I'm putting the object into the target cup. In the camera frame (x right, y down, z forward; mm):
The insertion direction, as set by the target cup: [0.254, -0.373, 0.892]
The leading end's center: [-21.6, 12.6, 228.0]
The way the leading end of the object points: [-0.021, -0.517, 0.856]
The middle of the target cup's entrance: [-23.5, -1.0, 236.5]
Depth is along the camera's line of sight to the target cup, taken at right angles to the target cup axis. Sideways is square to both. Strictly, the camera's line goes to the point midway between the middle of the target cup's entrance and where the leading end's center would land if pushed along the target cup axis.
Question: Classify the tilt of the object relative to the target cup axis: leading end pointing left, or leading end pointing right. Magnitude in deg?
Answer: Left, 18°

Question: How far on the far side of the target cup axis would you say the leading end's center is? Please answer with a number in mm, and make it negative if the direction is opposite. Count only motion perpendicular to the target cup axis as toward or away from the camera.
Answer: 4

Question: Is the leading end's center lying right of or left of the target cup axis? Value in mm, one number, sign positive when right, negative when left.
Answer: 10
